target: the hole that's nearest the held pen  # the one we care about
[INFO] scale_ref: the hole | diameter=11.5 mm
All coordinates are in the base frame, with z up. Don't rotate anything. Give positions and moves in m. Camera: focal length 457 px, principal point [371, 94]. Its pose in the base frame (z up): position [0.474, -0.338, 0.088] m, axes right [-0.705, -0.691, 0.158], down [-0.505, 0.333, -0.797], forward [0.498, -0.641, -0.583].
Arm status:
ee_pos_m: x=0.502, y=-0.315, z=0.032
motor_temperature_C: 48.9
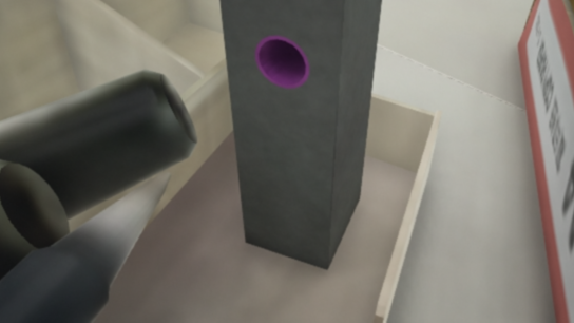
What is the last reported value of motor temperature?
48.9 C
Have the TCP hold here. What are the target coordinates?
x=0.502, y=-0.315, z=0.032
